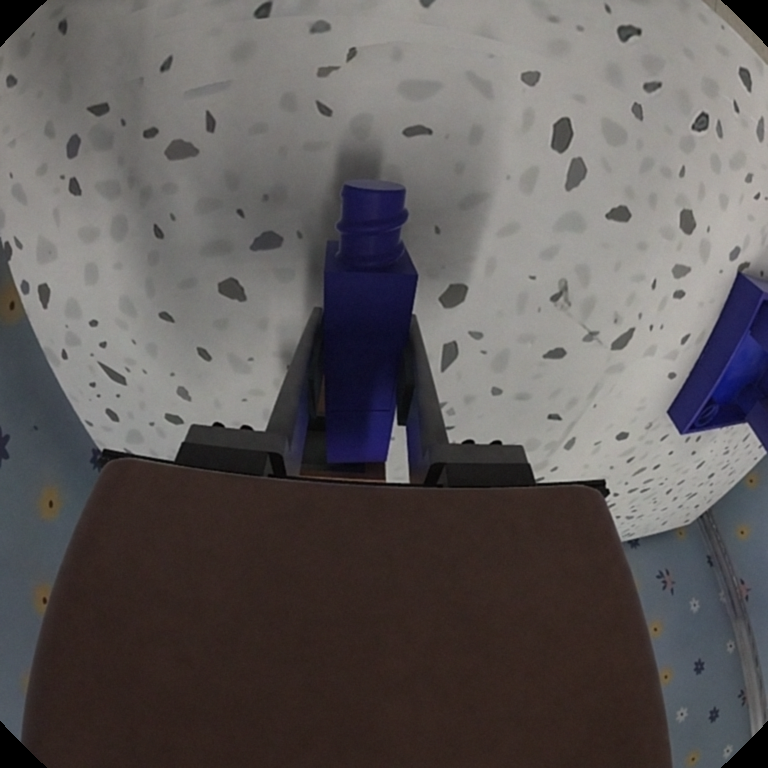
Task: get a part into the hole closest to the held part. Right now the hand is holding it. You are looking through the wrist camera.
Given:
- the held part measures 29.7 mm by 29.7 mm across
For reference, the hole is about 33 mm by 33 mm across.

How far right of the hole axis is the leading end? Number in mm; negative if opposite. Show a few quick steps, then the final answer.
Leading end at (355, 439), hole at (328, 439)
Gap along the axis ≈ 1.9 mm
Pushed straight in, it lands at (355, 441)
Its miss has a component of 27.1 px right
Scale that way ≈ 1.88 px/mm
Offset = 27.1 / 1.88 = 14.4 mm
Answer: 14.4
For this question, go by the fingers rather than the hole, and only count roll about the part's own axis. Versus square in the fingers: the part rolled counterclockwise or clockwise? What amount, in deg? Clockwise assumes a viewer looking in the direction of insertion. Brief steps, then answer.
Across its leading end, its midline runs from (327, 439) to (383, 438)
Square in the fingers, that would run from (327, 437) to (383, 440)
So it's rolled about 6° counterclockwise
Answer: Counterclockwise, 6°
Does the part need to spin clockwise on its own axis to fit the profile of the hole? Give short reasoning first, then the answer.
Across its leading end, its midline runs from (327, 439) to (383, 438)
Matched to the hole, that would run from (327, 437) to (383, 440)
So it's rolled about 5° counterclockwise
Answer: Yes
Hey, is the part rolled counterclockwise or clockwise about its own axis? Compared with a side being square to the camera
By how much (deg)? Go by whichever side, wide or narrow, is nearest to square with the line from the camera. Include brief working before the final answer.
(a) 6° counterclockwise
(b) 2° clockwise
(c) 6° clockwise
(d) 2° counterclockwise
Across its leading end, its midline runs from (327, 439) to (383, 438)
Square to the camera, that would run from (327, 437) to (383, 440)
So it's rolled about 6° counterclockwise
Answer: a
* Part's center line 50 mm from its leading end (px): (360, 365)
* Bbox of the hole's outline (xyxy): [293, 415, 359, 467]
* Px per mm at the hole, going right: 1.9
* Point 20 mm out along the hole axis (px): (327, 414)
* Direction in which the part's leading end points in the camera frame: [-0.10, 0.74, 0.67]
